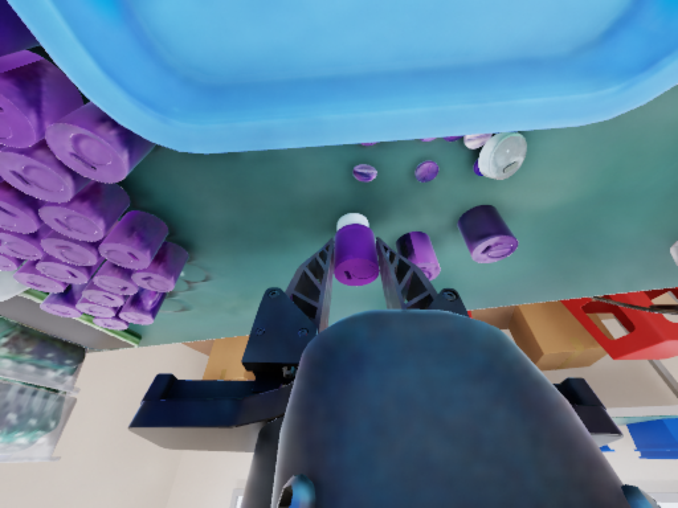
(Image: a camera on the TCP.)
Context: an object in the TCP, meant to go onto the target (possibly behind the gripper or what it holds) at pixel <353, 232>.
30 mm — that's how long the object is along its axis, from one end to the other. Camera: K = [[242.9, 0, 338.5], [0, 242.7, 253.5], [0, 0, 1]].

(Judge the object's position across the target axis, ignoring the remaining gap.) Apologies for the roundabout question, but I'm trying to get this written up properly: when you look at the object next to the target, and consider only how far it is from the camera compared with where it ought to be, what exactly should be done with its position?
Move it farther from the camera
